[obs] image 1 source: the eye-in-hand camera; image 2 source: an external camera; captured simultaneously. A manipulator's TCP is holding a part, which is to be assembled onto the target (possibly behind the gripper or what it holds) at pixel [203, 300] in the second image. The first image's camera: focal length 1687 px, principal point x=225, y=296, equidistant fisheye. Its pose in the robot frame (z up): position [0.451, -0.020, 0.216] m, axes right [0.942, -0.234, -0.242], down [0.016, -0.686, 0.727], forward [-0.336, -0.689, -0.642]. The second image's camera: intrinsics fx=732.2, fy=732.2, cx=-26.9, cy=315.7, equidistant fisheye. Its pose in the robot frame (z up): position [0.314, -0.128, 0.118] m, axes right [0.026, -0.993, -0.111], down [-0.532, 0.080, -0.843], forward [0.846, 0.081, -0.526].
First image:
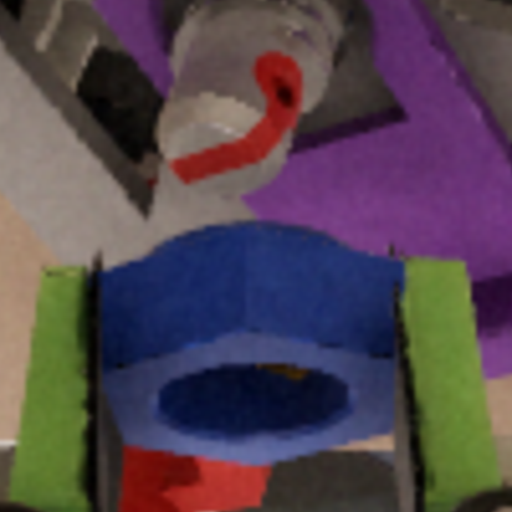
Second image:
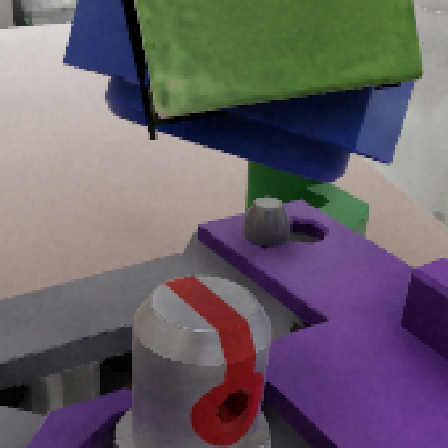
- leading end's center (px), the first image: x=249, y=274
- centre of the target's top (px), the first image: x=214, y=161
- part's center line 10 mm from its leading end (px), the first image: x=251, y=355
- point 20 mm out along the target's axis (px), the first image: x=170, y=281
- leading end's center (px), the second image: x=222, y=145
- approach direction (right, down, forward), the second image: [0.11, 0.84, 0.53]
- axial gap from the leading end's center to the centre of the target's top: 15.4 mm
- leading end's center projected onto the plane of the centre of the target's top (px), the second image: x=217, y=267
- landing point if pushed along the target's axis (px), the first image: x=278, y=182
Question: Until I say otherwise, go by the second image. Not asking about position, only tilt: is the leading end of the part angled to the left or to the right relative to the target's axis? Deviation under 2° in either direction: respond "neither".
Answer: left
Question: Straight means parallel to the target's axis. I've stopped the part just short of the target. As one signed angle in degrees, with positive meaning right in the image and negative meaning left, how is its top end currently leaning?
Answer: 15°
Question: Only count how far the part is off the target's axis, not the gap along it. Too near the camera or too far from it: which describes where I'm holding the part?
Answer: Too far from it.
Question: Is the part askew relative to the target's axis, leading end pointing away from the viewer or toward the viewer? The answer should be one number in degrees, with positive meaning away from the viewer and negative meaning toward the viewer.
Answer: -16
